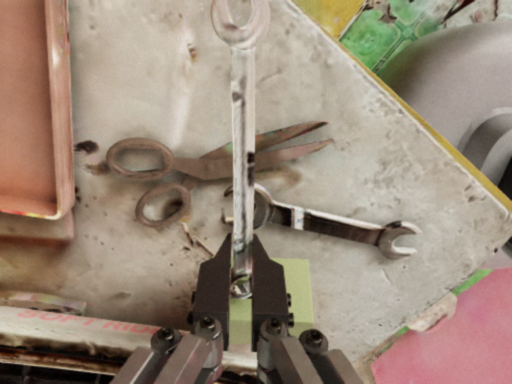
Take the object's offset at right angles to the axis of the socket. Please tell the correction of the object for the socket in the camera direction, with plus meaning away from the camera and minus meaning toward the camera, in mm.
+7 mm
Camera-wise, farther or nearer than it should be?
Nearer
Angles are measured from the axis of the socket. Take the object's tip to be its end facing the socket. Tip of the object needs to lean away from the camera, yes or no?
Yes
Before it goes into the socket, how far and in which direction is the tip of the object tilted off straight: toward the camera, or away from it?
23.6° toward the camera
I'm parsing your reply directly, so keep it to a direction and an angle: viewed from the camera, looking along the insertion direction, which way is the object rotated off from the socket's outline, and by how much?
counterclockwise 23.4°
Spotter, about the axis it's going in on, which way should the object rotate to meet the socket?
Clockwise
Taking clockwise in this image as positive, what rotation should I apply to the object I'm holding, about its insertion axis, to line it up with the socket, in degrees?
+23.4°
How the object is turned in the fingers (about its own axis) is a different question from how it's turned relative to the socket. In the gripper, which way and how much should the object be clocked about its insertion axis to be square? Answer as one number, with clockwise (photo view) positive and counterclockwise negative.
21.5°
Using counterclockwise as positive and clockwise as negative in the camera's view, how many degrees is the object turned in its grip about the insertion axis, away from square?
+21.5°
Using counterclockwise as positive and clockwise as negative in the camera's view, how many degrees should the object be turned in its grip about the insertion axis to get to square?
-21.5°
